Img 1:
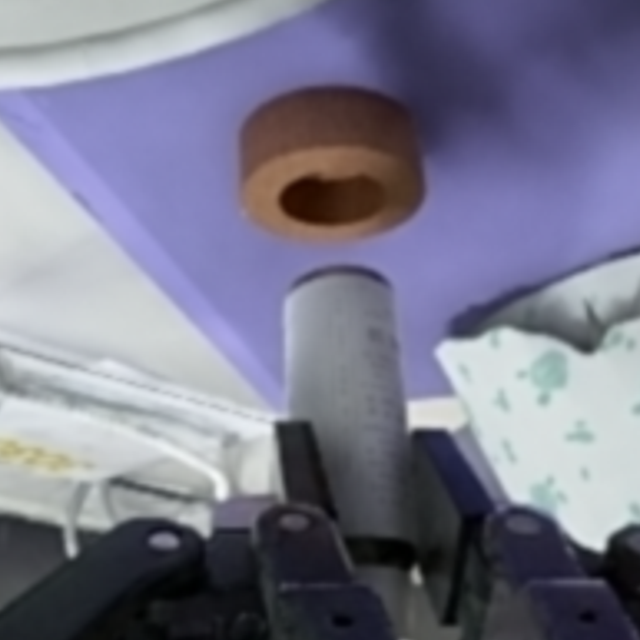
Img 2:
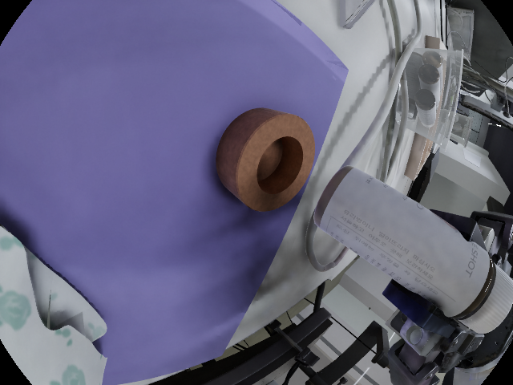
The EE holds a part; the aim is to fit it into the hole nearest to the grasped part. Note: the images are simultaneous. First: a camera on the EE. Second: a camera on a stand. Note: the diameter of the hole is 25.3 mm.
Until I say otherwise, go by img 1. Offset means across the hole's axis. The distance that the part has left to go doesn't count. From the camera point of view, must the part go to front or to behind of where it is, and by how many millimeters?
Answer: To behind, 2.0 mm

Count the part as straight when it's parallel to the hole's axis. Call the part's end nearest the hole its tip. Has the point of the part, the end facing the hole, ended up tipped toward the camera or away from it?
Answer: Away from it
